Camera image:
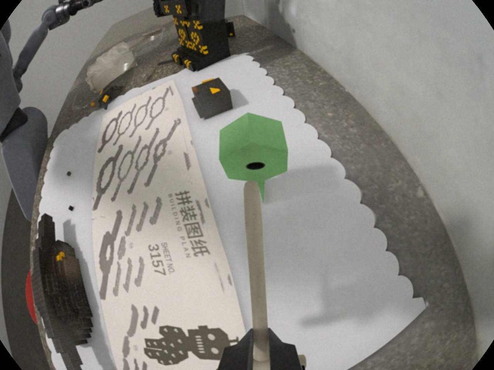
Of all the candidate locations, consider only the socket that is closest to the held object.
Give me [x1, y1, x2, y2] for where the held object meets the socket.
[190, 140, 300, 250]
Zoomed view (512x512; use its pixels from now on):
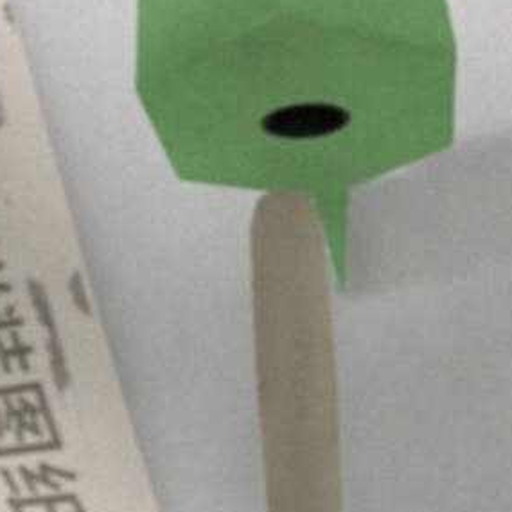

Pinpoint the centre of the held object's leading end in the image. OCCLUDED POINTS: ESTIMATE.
[283, 193]

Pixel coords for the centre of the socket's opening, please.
[305, 121]

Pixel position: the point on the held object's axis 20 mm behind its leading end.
[292, 311]

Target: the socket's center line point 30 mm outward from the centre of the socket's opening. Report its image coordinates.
[320, 283]

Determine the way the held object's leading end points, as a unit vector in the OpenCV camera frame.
[-0.05, -0.89, 0.45]

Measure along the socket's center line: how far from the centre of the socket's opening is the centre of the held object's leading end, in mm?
15.6 mm

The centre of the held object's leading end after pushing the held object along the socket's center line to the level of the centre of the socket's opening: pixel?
[277, 111]

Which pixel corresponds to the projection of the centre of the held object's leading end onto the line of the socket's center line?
[313, 201]

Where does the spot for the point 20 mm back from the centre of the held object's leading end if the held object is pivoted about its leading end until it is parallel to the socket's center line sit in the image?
[292, 310]

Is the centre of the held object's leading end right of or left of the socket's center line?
Left

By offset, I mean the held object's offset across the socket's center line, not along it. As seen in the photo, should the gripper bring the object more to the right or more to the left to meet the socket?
It should bring it more to the right.

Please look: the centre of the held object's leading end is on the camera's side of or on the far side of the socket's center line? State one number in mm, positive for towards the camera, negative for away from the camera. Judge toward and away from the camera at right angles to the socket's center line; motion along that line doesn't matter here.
3.8

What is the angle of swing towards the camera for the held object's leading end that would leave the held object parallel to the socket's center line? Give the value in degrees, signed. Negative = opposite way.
-1
